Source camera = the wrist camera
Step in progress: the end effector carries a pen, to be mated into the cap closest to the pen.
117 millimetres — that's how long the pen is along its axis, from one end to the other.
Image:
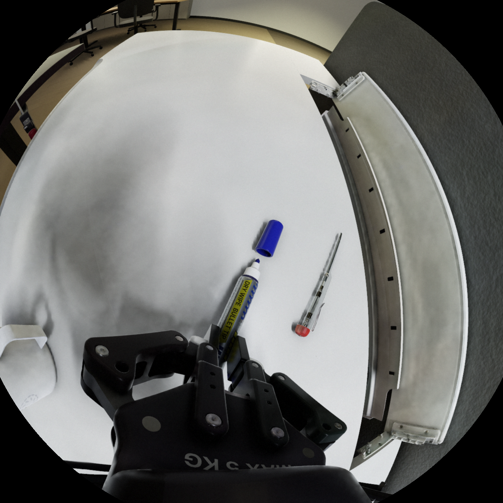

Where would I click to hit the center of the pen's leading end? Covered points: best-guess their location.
[258, 258]
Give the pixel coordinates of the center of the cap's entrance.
[263, 252]
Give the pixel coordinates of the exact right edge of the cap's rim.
[270, 255]
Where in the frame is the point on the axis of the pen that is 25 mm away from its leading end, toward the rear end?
[249, 279]
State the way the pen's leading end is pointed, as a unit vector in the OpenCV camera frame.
[0.36, -0.77, 0.53]
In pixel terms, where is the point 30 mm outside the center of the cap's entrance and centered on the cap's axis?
[252, 279]
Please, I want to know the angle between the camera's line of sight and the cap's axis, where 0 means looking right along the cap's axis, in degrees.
69
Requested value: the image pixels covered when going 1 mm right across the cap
1.0
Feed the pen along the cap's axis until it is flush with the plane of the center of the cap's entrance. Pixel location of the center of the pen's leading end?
[261, 252]
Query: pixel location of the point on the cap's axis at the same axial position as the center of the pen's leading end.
[261, 258]
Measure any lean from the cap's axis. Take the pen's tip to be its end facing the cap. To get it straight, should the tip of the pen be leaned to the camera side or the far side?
Lean it 12° to the camera side.
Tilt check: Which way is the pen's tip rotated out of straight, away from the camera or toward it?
The tip is rotated 12° away from the camera.
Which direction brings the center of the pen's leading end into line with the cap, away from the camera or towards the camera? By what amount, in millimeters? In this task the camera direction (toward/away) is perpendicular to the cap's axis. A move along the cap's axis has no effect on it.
Hard to tell from this view: somewhere between 10.0 mm towards and 2.0 mm away. A closer look or another angle would help.
